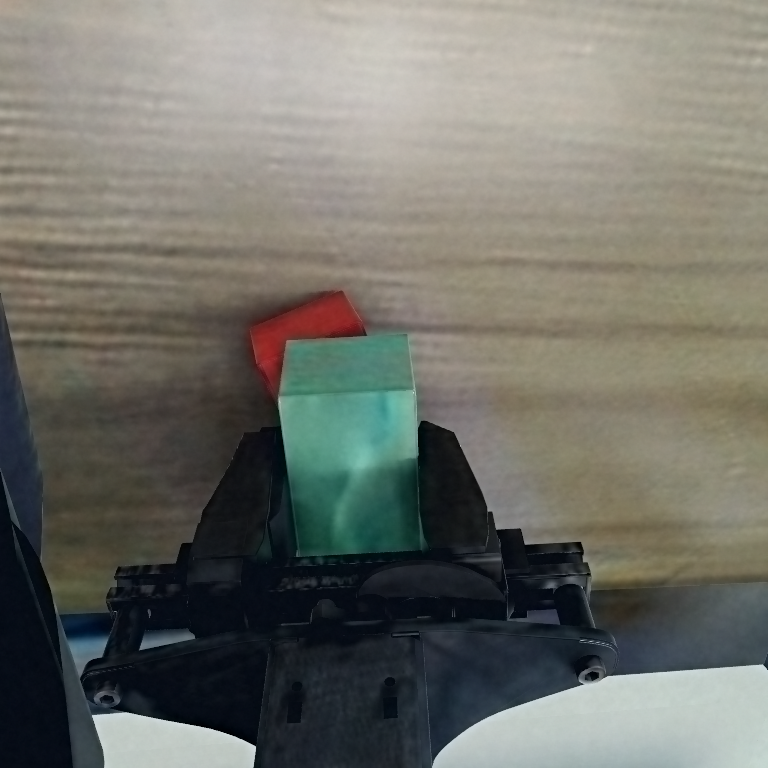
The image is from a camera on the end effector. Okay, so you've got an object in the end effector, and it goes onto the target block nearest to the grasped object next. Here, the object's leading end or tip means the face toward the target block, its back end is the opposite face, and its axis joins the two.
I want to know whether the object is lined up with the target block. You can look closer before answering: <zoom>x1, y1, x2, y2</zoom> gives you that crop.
<zoom>100, 220, 480, 600</zoom>
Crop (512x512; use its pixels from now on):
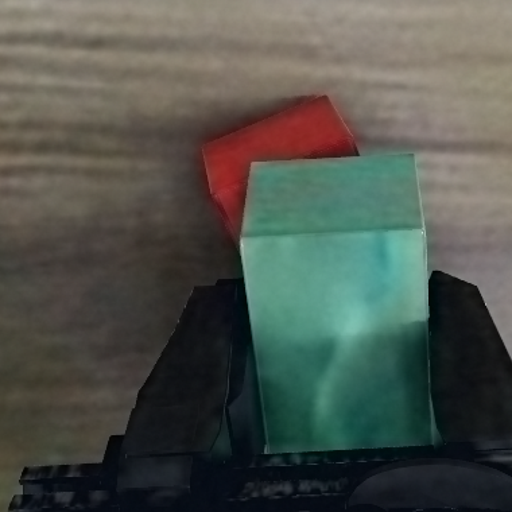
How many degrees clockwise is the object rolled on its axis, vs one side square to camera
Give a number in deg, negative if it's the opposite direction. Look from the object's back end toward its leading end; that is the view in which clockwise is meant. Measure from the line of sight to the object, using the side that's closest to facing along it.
-4
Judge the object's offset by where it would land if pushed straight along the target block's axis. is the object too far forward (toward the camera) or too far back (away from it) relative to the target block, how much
too far forward, 3 mm
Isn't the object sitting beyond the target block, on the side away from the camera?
No
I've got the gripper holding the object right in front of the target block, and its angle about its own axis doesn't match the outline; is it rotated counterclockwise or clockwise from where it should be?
It's rotated 17° clockwise from where it should be.
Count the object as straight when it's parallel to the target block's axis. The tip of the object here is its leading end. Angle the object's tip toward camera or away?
away
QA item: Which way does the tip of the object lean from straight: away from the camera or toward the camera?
The tip leans 2° toward the camera.
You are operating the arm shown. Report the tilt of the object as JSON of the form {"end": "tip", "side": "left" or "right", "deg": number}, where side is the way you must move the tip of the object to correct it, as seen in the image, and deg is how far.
{"end": "tip", "side": "left", "deg": 12}
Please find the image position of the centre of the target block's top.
(337, 290)
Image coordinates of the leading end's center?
(344, 294)
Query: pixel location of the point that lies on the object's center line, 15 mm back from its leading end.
(344, 337)
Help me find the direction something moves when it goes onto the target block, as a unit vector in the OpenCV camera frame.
[-0.21, -0.37, 0.90]
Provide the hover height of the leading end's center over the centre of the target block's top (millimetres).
8 mm
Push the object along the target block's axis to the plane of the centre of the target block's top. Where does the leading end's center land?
(337, 277)
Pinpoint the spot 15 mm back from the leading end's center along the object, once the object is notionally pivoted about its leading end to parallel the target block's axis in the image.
(358, 329)
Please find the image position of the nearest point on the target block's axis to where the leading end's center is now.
(344, 307)
